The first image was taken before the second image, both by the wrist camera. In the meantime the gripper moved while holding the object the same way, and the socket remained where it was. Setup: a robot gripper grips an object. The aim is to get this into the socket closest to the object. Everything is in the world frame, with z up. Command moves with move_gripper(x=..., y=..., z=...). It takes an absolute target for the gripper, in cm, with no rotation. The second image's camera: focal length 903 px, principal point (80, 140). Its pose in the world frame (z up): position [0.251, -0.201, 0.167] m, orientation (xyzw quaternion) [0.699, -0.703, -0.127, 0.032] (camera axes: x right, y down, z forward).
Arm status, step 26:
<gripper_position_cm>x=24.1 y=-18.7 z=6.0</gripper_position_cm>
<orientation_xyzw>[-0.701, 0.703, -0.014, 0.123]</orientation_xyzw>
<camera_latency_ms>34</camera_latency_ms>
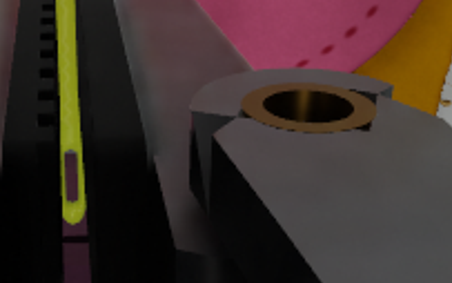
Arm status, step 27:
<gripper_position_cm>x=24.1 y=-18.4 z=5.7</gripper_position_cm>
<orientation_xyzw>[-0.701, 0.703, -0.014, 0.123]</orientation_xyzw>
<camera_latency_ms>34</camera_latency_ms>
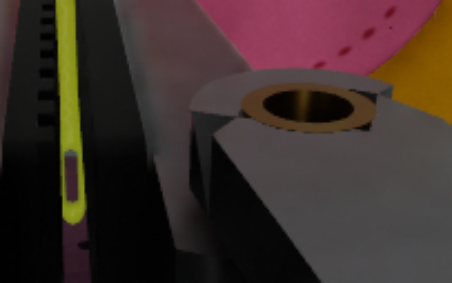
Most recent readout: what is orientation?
[-0.701, 0.703, -0.014, 0.123]
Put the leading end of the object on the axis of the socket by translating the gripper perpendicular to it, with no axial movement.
move_gripper(x=24.1, y=-18.7, z=6.0)
